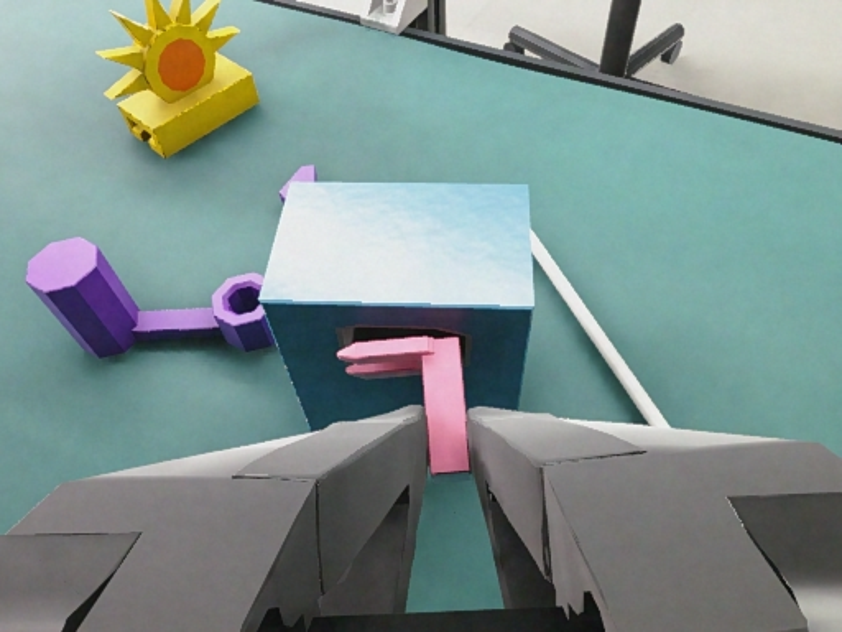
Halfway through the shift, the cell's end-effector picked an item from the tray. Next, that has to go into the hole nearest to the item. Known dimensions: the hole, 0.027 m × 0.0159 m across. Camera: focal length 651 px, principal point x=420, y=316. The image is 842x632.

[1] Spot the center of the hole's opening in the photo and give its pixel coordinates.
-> x=404, y=349

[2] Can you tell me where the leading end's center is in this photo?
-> x=400, y=351

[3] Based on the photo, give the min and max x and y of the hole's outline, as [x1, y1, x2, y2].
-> [342, 327, 465, 368]

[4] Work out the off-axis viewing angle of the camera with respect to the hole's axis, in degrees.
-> 56°

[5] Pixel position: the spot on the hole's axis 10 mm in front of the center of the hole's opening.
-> x=401, y=387

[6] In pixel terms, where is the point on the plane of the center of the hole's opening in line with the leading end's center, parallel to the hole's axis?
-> x=402, y=335

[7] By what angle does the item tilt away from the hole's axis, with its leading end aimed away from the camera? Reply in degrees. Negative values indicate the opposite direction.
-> -12

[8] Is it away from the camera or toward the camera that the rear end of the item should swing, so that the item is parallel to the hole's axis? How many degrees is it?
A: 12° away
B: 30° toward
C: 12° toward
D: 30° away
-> C

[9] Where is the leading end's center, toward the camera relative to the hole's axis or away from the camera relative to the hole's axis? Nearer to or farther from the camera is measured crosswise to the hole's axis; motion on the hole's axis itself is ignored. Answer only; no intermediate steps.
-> Toward

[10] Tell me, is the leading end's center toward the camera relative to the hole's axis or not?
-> Yes

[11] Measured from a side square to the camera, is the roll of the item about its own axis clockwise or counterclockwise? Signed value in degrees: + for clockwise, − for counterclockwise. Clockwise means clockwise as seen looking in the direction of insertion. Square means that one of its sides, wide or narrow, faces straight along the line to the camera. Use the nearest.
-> -5

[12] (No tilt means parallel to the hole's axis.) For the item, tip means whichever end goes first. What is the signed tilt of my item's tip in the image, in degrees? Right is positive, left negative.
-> -8°

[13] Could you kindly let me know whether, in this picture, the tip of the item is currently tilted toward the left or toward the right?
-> The tip is tilted toward the left.
